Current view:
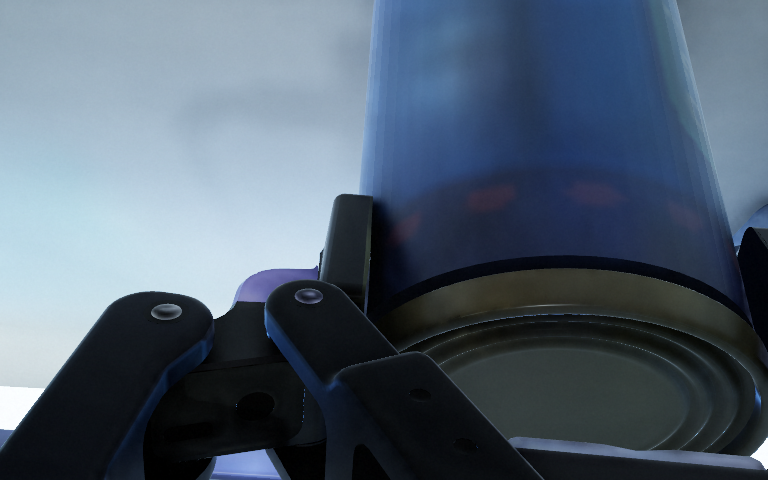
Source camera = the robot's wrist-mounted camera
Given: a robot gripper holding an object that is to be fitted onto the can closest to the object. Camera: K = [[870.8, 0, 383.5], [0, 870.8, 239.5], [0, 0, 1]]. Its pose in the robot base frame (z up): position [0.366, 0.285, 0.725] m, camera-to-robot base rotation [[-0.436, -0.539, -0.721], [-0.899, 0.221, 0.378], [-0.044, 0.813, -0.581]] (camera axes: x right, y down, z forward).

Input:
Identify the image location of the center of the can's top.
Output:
[544, 371]
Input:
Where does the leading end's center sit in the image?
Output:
[548, 395]
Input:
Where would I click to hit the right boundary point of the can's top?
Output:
[755, 362]
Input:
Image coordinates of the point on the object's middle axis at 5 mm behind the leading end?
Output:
[550, 420]
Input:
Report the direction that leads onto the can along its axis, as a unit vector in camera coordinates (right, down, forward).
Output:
[0.04, -0.81, 0.58]
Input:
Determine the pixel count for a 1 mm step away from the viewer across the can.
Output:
2.5
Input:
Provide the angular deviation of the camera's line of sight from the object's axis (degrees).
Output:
60.3
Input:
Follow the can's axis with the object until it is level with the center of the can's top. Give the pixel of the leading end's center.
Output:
[546, 371]
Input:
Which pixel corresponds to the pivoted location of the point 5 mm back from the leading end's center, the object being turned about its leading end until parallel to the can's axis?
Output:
[550, 421]
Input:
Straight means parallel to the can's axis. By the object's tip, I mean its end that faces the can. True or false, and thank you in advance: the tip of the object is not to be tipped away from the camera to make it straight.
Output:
True
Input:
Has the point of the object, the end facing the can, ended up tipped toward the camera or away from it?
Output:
Away from it
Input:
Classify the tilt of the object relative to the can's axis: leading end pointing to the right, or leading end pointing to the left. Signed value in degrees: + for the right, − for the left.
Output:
0.1
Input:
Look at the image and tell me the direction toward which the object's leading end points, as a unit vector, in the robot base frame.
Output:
[-0.07, 0.02, -1.00]
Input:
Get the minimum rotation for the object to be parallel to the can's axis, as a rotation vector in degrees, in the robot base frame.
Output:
[-1, -4, 0]
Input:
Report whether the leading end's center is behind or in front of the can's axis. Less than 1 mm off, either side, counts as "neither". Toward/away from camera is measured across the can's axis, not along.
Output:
neither
